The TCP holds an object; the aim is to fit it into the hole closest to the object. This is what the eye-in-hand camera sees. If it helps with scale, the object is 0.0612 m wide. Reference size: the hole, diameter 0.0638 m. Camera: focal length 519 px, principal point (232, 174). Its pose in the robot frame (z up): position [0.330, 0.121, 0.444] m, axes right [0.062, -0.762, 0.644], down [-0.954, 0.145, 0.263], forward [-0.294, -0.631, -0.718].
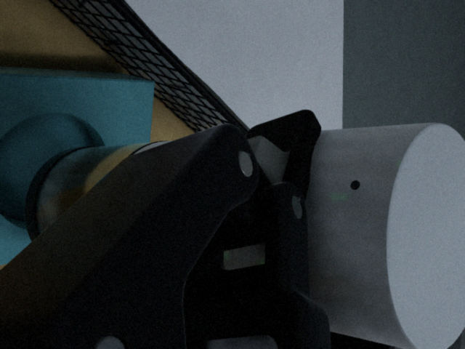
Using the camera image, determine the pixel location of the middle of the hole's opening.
(52, 173)
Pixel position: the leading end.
(84, 208)
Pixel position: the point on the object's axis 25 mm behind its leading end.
(111, 210)
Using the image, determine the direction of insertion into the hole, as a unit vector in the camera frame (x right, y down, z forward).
[-0.64, -0.26, 0.72]
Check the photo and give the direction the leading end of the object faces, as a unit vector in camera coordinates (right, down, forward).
[-0.70, 0.01, 0.71]
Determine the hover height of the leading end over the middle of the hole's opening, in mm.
26
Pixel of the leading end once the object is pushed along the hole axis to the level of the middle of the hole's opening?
(63, 193)
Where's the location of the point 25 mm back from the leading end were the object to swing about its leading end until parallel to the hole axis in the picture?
(108, 225)
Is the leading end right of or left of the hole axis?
right
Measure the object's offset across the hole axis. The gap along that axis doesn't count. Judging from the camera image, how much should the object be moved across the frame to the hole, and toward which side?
4 mm toward the left
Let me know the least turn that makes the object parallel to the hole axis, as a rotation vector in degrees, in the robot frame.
[-5, -15, 0]
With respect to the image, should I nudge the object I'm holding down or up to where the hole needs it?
up
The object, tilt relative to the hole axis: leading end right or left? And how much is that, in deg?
6° left
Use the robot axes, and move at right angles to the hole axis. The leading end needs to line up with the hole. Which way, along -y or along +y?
+y
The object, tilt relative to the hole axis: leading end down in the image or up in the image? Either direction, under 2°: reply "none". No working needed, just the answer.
down
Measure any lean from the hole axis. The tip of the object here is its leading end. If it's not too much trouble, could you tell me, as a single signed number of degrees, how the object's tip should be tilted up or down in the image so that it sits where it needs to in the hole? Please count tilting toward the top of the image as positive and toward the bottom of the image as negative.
+15°
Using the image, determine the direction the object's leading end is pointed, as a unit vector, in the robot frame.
[-0.26, 0.09, -0.96]
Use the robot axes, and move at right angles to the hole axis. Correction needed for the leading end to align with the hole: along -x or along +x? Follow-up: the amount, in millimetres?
12 mm +x
